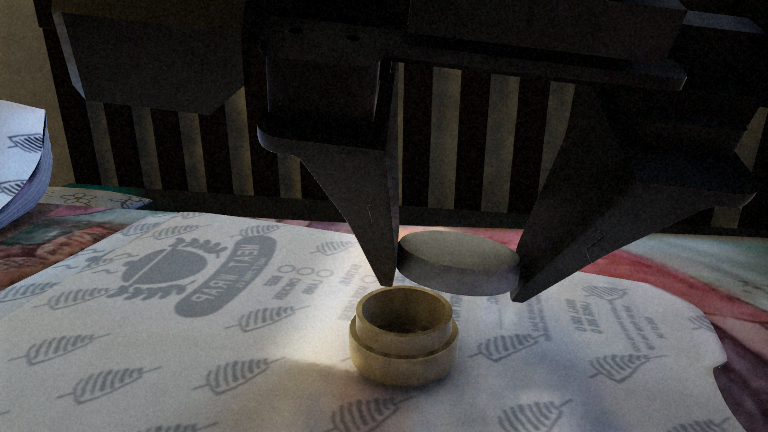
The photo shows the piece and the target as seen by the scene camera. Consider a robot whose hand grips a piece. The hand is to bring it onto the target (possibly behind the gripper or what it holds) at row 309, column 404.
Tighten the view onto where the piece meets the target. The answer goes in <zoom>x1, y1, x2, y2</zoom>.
<zoom>320, 112, 640, 432</zoom>
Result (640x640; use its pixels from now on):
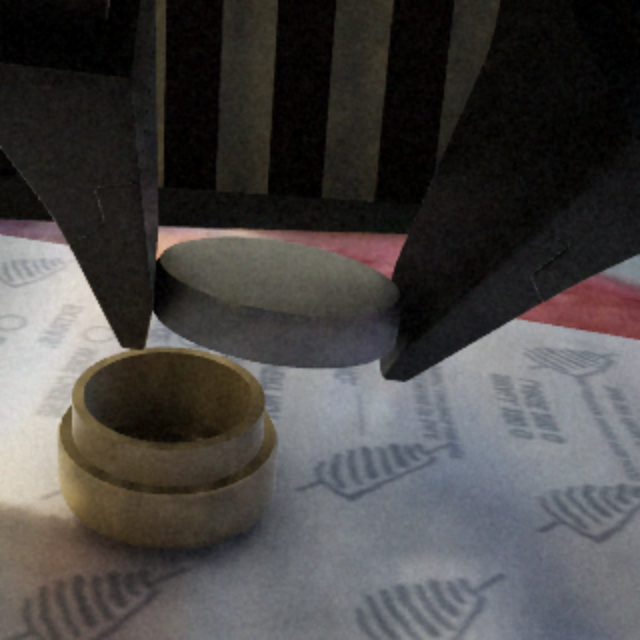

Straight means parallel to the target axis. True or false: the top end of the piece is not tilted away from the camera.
False

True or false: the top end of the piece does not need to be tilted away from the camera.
True

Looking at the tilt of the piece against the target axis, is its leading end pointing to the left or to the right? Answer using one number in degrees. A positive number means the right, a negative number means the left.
-5.6

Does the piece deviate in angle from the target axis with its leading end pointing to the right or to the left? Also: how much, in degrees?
5.6° left

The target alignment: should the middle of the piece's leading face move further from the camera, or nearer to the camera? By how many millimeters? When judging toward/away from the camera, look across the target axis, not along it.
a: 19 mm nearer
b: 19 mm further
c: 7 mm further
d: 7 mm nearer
c
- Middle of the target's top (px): [168, 394]
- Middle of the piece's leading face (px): [271, 320]
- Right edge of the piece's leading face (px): [394, 337]
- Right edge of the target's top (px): [265, 399]
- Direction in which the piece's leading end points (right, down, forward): [-0.11, 0.96, 0.25]
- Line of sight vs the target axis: 58.3°

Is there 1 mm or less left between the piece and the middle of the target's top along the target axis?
No
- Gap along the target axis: 19 mm
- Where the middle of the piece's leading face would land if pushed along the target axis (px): [265, 420]
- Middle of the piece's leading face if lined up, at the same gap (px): [170, 297]
